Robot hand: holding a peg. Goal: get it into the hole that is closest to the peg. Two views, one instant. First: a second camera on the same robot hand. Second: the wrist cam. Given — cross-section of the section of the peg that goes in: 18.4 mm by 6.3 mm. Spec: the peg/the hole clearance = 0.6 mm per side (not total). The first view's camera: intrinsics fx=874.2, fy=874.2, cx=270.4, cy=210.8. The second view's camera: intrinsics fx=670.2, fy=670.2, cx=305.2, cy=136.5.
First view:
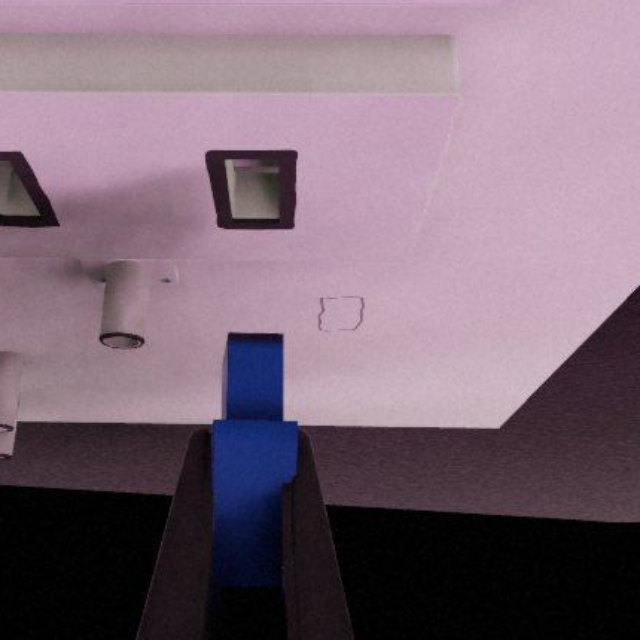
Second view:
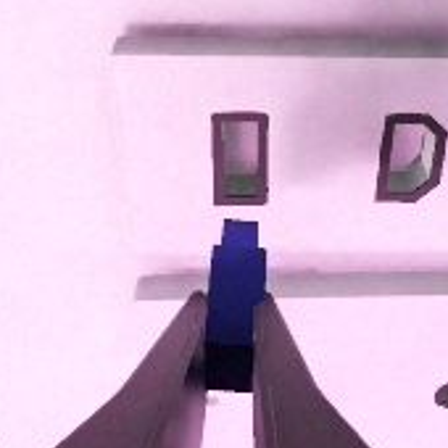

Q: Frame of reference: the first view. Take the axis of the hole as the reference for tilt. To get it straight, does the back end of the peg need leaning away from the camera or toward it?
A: Toward the camera
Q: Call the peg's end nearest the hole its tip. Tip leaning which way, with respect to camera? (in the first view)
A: Toward the camera.
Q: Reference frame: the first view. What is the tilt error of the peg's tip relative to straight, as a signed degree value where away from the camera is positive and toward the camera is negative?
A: -5°
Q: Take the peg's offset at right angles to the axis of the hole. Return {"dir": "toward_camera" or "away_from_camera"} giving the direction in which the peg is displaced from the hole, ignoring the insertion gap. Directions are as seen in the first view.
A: {"dir": "toward_camera"}
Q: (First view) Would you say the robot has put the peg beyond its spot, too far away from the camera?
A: No
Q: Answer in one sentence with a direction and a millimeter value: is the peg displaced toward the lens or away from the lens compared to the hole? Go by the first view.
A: It is displaced 6 mm toward the lens.
